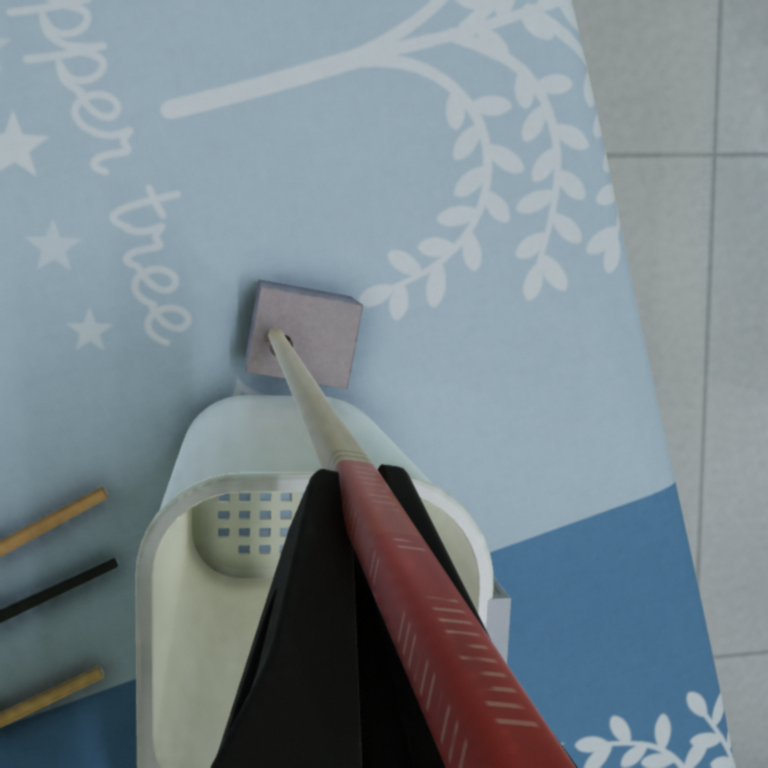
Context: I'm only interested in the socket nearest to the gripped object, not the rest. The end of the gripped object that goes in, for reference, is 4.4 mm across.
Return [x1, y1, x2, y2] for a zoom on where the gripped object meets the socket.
[220, 280, 320, 380]
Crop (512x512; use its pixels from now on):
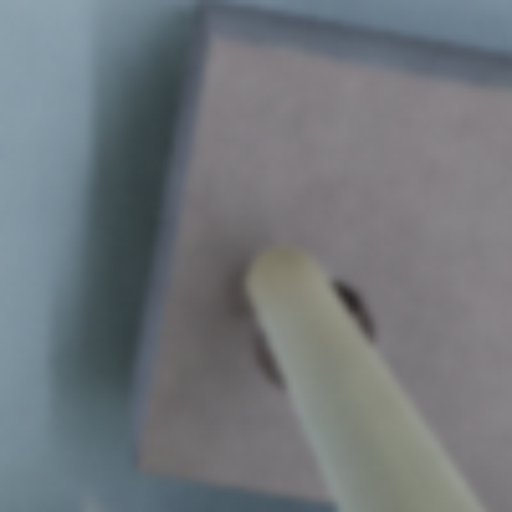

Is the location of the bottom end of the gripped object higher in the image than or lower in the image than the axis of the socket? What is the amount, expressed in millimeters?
higher, 3.5 mm

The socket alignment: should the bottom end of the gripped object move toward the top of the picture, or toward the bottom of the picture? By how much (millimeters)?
down, 3.5 mm

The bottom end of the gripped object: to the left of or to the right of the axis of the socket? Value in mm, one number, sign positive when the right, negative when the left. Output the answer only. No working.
-1.6

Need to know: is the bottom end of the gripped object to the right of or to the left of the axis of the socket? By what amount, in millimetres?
left, 1.6 mm

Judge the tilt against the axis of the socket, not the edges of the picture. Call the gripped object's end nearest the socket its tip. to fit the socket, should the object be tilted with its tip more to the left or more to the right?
right

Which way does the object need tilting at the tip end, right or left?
Right

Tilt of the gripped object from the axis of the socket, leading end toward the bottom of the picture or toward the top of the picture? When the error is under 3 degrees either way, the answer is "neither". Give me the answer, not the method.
neither
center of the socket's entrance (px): (313, 337)
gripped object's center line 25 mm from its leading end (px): (316, 342)
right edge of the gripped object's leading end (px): (322, 281)
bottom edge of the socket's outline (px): (314, 398)
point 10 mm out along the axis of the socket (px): (320, 361)
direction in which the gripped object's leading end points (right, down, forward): [-0.18, -0.17, 0.97]

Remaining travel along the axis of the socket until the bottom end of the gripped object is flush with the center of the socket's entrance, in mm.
Unclear when looking along the axis: about 0 to 26 mm. A look from the side would help.
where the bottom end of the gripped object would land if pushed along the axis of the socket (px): (283, 277)
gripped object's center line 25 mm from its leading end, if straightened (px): (302, 341)
